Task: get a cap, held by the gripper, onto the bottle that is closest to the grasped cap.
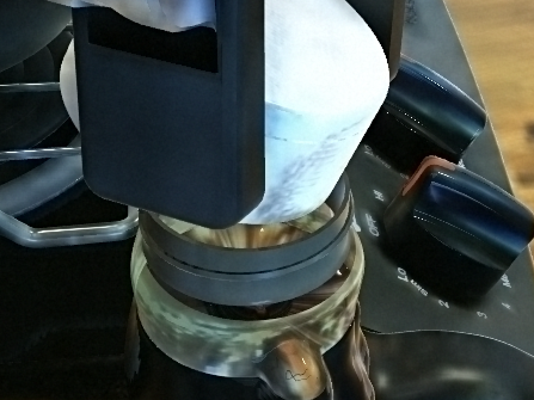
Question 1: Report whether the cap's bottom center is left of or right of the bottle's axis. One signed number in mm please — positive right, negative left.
-6

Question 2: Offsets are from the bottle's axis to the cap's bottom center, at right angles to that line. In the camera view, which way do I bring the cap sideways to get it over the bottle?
To the right

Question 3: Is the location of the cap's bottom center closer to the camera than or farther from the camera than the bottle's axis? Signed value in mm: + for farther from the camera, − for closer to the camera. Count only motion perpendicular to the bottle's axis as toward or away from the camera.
-10

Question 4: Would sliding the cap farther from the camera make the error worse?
No

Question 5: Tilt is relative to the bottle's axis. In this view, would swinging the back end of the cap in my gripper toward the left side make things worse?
No
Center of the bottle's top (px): [247, 184]
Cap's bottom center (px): [205, 119]
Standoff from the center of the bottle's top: 19 mm
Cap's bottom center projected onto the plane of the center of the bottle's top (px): [210, 223]
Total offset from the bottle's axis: 11 mm
